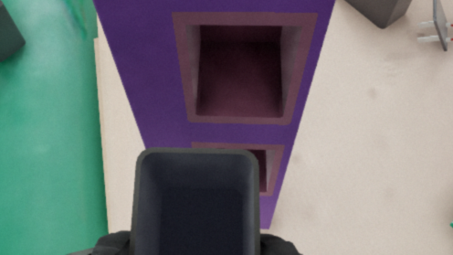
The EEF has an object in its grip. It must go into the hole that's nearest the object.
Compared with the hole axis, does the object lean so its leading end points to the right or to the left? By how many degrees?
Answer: 1° left
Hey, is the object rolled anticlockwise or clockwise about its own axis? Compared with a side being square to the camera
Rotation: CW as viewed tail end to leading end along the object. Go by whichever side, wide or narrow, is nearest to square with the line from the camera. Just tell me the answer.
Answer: anticlockwise
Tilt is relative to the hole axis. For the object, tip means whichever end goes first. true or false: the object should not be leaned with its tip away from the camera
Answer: false
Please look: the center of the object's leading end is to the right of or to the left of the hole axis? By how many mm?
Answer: 10.9 mm left
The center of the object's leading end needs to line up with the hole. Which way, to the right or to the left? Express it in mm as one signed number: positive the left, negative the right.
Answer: -10.9
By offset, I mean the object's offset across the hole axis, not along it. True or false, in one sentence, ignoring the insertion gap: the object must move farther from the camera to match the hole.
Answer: False, it must not move farther from the camera.
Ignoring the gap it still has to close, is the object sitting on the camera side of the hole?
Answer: No
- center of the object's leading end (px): [200, 169]
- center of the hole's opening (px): [240, 77]
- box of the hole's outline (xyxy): [185, 24, 302, 118]
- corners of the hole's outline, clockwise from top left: [185, 24], [302, 26], [282, 118], [195, 115]
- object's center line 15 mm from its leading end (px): [198, 224]
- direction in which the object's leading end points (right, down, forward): [0.03, -0.93, 0.36]
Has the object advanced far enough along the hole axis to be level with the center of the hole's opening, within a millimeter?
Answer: no
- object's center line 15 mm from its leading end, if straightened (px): [197, 222]
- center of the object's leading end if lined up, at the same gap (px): [239, 168]
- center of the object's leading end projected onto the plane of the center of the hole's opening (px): [205, 80]
